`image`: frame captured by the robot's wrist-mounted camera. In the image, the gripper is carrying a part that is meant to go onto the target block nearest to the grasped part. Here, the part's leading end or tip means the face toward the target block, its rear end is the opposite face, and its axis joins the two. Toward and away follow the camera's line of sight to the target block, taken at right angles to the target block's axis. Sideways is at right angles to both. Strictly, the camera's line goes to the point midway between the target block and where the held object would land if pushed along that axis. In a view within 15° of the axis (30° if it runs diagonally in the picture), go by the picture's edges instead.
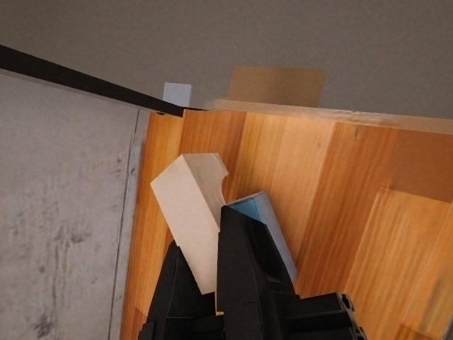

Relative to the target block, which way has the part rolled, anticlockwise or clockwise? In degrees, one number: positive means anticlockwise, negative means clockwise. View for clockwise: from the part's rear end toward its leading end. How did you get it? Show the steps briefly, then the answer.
Across its leading end, its midline runs from [201, 165] to [249, 258]
Matched to the target block, that would run from [207, 161] to [242, 259]
So it's rolled about 10° anticlockwise
Final answer: 10
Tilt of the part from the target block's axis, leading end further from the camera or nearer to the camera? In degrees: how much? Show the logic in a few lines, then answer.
If it were straight, the part would be seen about 32° from end-on
It's seen about 37° from end-on
Its rear end leans 37 - 32 = 5° further from the camera, so its leading end points nearer to the camera
Final answer: 5 degrees nearer
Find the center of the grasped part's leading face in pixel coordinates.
[224, 209]
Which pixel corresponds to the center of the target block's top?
[249, 249]
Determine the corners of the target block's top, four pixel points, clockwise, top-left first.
[214, 209], [252, 196], [291, 297], [246, 300]
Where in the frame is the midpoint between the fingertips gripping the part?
[214, 227]
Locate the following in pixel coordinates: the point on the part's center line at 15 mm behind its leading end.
[208, 216]
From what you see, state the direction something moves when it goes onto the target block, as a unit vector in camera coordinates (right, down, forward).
[0.46, -0.06, 0.88]
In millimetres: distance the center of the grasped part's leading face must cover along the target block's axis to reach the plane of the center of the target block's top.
11.0 mm
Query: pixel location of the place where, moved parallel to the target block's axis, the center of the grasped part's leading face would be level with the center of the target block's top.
[232, 205]
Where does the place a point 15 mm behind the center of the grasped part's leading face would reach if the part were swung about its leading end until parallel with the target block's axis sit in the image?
[210, 215]
